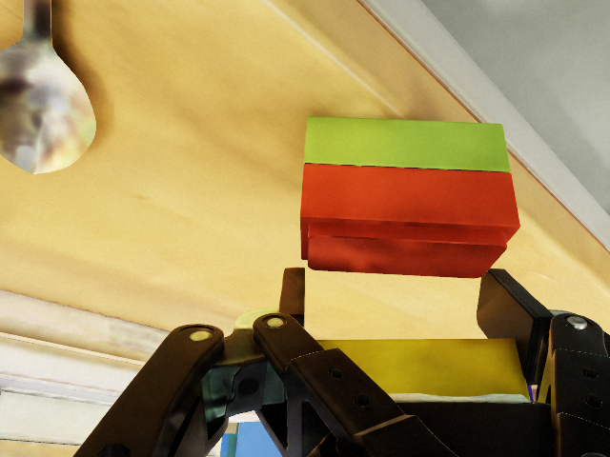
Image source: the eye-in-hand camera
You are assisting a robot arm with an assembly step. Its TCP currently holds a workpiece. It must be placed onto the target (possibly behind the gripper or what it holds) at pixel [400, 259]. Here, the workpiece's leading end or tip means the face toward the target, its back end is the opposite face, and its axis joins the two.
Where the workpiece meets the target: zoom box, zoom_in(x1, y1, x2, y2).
zoom_in(240, 87, 610, 457)
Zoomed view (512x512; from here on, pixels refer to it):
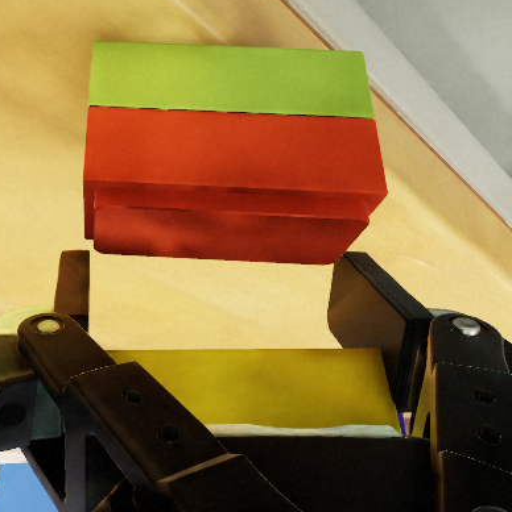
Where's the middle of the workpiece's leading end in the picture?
(218, 367)
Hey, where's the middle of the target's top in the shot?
(222, 238)
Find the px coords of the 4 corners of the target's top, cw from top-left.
(93, 205), (376, 219), (333, 267), (92, 254)
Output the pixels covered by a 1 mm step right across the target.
4.5
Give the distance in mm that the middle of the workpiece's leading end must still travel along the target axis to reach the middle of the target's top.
25.2 mm
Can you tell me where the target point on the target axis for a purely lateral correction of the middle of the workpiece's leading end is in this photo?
(226, 348)
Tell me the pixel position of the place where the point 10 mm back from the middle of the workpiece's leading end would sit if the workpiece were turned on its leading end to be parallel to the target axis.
(220, 411)
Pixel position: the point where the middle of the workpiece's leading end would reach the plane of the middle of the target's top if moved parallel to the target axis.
(215, 265)
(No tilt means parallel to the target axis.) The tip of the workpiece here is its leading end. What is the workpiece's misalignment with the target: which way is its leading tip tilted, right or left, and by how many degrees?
Left, 4.0 degrees
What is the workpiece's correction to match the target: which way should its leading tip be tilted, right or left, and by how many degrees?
Right, 4.0 degrees
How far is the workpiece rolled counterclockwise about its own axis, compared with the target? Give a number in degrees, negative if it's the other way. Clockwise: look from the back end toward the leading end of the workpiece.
-1.2
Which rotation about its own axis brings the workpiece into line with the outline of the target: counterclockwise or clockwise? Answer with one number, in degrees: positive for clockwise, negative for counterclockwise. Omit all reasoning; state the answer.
-1.2
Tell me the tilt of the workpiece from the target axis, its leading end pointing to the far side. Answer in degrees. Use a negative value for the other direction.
+0.2
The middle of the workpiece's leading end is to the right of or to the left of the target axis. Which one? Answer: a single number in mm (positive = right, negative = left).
-1.9
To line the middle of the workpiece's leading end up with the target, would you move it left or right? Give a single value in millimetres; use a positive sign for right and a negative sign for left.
+1.9
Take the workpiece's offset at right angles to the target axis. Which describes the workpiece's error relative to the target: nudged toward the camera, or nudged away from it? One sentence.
It's nudged away from the camera.
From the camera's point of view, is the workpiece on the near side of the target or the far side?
The far side.
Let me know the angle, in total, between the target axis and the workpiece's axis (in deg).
4.0°
